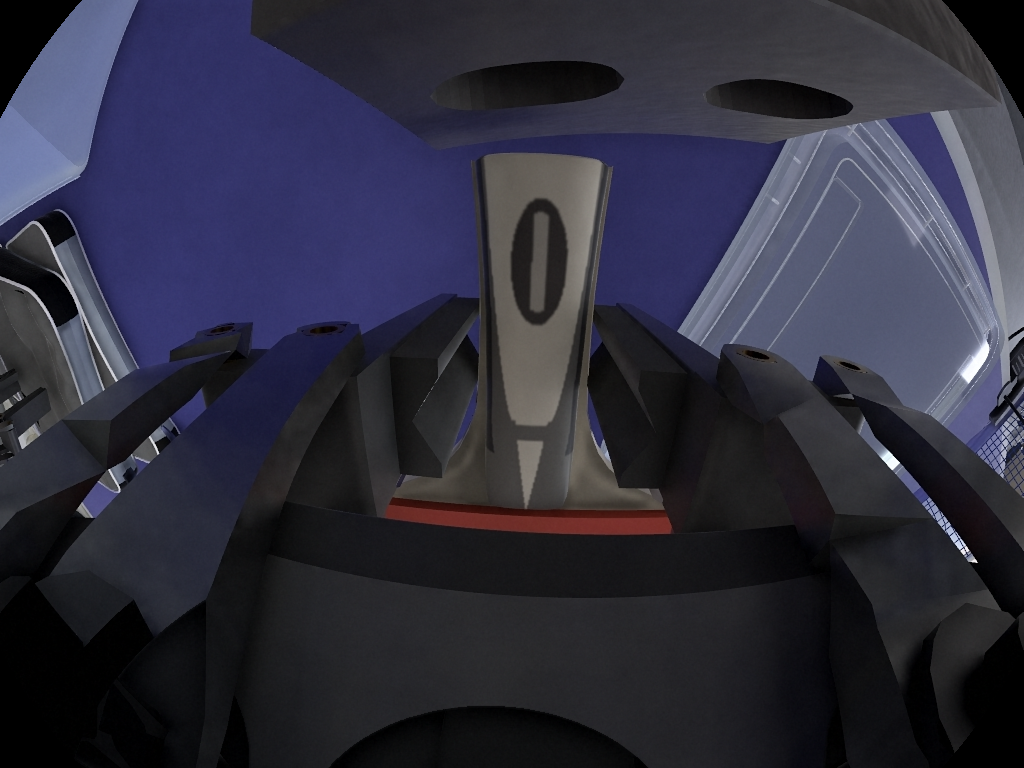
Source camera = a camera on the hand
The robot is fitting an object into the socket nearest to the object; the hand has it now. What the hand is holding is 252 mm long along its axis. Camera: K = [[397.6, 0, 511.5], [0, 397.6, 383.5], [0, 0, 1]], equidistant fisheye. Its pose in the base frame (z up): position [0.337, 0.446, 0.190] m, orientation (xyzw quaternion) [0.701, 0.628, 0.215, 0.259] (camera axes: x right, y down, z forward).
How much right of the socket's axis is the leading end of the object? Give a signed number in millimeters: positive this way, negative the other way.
1

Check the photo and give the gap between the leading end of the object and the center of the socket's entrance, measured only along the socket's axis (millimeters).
14 mm

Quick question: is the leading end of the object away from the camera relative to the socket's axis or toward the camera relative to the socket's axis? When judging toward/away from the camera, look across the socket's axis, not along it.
away

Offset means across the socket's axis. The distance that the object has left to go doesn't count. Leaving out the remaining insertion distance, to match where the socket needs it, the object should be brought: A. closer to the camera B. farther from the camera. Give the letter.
A

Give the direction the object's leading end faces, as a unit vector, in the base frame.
[-0.94, 0.13, -0.31]

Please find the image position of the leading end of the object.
(542, 162)

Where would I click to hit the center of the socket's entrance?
(527, 87)

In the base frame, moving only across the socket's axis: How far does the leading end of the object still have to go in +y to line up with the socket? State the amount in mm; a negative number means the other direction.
-2

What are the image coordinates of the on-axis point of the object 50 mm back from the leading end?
(534, 351)

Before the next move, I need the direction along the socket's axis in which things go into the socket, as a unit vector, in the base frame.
[-0.96, 0.00, -0.29]

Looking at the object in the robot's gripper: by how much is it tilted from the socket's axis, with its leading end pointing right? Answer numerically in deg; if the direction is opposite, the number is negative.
8

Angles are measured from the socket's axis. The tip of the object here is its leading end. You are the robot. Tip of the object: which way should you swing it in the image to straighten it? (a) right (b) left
b

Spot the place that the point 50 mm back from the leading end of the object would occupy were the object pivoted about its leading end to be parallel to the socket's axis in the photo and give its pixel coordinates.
(559, 349)

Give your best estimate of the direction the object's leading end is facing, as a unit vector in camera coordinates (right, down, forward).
[0.03, -0.93, -0.36]

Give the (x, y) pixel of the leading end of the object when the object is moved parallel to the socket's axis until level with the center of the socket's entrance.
(536, 111)

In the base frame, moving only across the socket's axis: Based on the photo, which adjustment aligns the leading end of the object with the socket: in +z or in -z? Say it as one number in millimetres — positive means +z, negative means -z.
19

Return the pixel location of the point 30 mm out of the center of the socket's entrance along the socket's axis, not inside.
(543, 223)

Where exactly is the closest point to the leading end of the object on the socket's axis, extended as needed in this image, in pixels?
(534, 148)

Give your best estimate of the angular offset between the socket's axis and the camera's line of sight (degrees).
70 degrees
